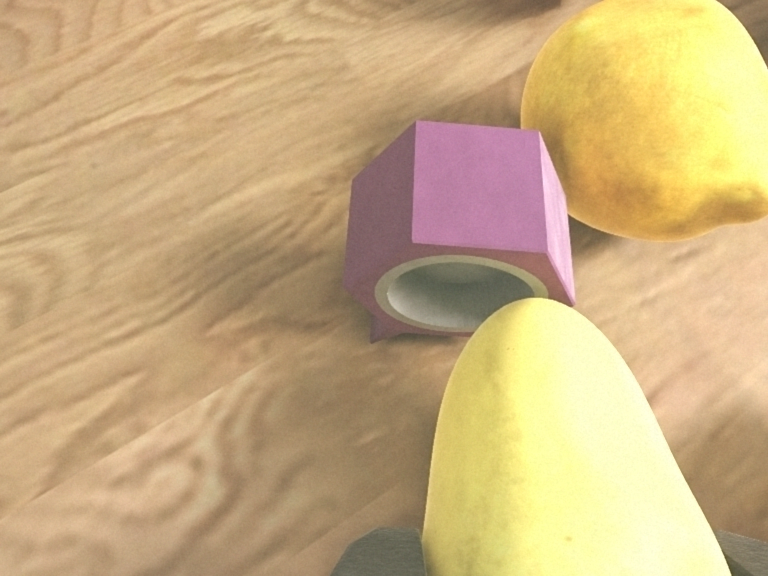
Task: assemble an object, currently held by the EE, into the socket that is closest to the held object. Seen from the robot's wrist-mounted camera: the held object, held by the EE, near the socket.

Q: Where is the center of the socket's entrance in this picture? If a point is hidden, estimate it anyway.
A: (459, 297)
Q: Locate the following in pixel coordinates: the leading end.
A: (532, 302)
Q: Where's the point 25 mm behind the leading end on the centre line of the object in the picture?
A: (539, 405)
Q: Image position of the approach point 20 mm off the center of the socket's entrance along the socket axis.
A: (460, 374)
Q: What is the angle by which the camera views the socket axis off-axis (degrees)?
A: 64
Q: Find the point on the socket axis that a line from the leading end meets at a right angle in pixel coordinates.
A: (459, 307)
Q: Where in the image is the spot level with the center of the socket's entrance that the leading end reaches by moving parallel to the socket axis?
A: (531, 292)
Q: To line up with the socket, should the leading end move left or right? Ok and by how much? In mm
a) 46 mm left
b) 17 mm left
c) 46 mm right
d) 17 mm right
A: b
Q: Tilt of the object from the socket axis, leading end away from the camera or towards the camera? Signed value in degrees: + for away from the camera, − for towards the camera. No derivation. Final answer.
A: -3
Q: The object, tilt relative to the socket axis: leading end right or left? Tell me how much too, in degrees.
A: 1° left
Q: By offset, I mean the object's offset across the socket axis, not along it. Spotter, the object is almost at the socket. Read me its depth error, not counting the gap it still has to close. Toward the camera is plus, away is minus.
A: +2 mm
